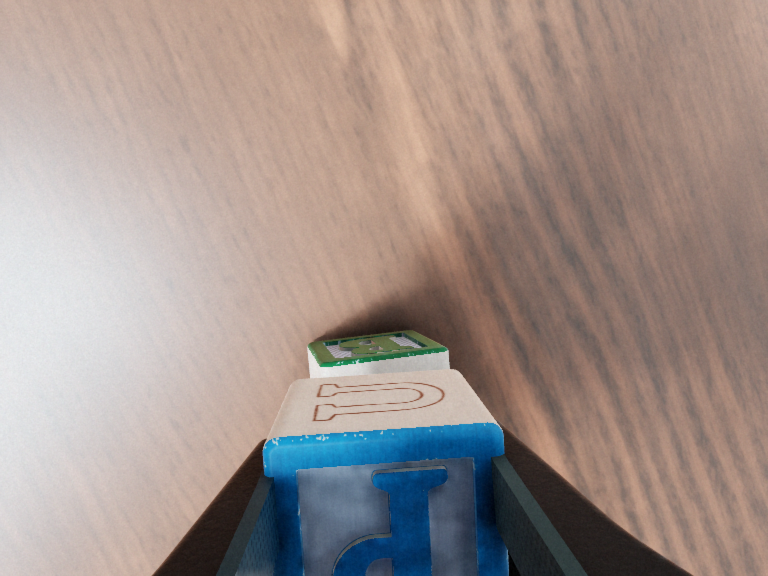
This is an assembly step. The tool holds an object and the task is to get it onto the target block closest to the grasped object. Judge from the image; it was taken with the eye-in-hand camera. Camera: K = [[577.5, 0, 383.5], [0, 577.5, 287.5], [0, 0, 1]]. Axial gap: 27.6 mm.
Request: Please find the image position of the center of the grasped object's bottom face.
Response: (380, 455)
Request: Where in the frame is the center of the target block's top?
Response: (392, 420)
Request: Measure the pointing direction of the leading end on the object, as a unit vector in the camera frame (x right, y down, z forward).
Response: [-0.05, -0.10, 0.99]
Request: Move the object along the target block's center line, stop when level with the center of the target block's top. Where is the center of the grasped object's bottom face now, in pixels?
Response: (352, 412)
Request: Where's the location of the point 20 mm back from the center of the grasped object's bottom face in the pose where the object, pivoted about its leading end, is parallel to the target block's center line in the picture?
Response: (411, 504)
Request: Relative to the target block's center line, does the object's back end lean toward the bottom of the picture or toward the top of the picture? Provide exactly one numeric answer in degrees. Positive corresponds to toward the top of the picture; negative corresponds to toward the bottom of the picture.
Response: -1
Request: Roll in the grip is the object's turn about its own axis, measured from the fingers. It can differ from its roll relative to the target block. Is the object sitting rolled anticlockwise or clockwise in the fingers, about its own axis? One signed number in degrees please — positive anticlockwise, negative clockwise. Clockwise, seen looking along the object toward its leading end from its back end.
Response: -1
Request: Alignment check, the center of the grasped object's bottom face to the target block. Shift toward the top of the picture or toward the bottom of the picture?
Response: down
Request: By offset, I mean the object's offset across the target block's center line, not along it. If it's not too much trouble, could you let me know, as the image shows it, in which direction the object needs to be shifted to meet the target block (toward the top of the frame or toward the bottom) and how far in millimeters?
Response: Toward the bottom of the frame, 2.5 mm
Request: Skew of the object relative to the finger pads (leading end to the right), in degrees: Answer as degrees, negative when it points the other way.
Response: 0
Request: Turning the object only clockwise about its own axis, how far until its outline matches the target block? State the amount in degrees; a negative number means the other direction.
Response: -2
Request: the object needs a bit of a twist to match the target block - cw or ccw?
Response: ccw
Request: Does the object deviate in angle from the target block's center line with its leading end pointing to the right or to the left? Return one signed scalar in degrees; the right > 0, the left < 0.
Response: 11
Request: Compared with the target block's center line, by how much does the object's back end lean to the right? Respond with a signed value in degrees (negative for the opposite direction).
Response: -11
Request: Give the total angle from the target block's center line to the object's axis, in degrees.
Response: 11 degrees
